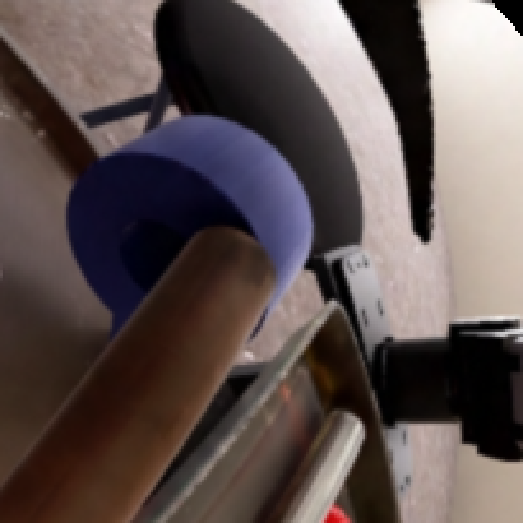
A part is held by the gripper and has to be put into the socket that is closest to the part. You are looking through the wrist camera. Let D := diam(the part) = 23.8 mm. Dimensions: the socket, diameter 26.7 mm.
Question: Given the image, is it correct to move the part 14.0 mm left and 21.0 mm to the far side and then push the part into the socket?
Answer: No. Swing the part's back end 5° left, pivoting on its leading end. Then make that move, and push it straight in.
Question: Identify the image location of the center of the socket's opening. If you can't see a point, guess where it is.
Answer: [159, 262]
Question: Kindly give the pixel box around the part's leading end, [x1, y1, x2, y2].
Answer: [189, 223, 278, 306]
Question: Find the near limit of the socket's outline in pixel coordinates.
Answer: [182, 236]
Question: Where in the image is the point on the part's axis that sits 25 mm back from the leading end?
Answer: [195, 323]
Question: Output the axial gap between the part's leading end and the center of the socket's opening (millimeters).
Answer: 3.2
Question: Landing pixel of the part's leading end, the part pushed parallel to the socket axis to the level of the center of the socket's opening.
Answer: [237, 260]
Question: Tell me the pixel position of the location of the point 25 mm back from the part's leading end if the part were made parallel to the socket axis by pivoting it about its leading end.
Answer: [187, 317]
